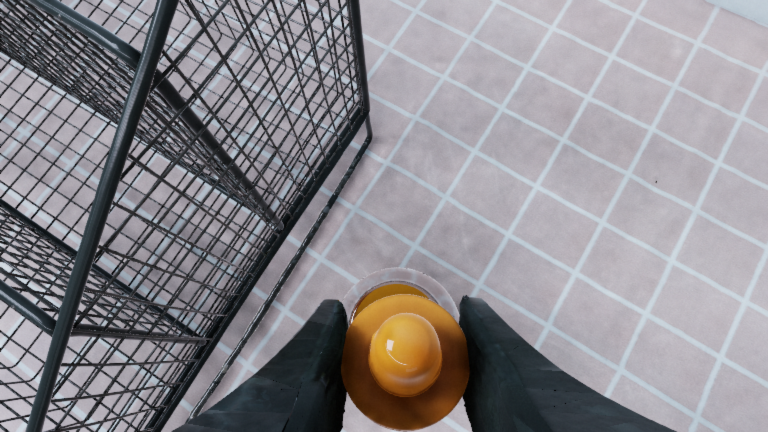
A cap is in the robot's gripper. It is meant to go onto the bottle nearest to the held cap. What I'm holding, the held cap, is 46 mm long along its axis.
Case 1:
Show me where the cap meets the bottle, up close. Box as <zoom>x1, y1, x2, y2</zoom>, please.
<zoom>270, 192, 510, 432</zoom>
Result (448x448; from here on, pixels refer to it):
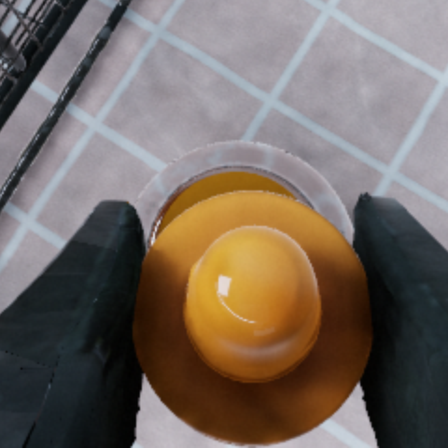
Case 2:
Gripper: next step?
Swing the cap's top 8° down in the image, pivoting on its leading end. Shift the cap 2 mm left and 10 mm up in the image. Then slide it straight on.
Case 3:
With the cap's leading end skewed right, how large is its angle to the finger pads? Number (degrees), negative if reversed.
1
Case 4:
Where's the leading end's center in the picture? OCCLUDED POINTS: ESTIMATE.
(250, 323)
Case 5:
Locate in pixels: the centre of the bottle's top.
(236, 254)
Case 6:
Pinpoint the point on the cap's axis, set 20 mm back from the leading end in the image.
(251, 309)
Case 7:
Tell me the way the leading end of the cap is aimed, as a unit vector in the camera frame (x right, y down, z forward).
[0.03, 0.39, 0.92]
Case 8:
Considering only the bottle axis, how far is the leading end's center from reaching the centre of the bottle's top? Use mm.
Can't tell exactly from nearly end-on: probably 0 to 14 mm. A look from the side would settle it.
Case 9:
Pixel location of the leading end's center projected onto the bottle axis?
(235, 252)
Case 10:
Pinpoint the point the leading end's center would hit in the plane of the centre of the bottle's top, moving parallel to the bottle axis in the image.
(249, 321)
